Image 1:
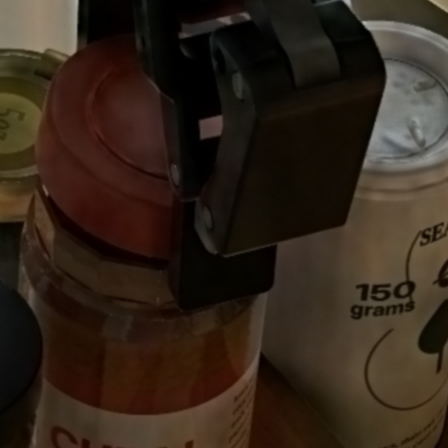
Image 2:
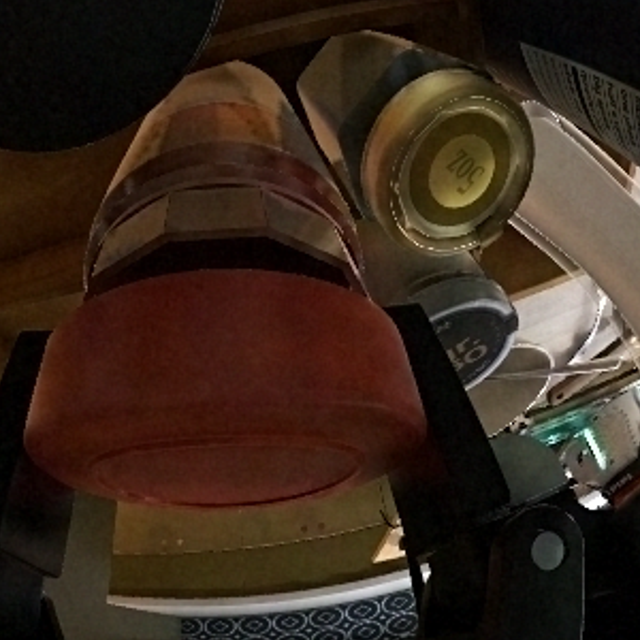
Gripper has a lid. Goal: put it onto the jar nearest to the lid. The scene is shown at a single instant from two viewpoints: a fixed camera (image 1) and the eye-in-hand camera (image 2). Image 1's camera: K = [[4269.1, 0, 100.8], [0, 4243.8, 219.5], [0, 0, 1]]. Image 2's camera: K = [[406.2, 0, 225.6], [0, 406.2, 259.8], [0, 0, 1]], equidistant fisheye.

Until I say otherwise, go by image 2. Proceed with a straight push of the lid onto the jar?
Not yet. Tilt the lid's tail end 8.2° nearer to the camera, pivoting on its leading end. Move the lid 2.2 mm nearer to the camera. Then slide it straight on.

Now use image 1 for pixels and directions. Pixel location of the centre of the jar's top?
(151, 183)

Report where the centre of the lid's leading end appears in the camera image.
(163, 166)

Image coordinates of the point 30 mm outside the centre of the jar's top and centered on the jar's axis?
(159, 86)

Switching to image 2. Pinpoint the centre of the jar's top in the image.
(226, 356)

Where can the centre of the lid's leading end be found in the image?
(225, 389)

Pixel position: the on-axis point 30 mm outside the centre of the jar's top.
(233, 545)

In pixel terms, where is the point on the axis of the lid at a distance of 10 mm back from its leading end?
(227, 450)

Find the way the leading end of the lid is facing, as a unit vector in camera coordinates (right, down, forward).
[-0.03, -0.71, 0.70]

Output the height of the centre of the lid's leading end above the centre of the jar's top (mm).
5.0

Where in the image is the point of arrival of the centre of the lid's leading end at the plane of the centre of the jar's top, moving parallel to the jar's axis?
(224, 364)

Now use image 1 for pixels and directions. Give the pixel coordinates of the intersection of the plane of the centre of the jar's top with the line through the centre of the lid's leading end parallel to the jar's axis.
(161, 182)

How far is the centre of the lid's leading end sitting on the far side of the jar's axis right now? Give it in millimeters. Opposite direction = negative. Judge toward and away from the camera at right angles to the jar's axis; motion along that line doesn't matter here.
0.4

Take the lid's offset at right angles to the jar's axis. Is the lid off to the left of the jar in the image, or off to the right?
It's off to the right.

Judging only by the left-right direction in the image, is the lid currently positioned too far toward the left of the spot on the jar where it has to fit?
No
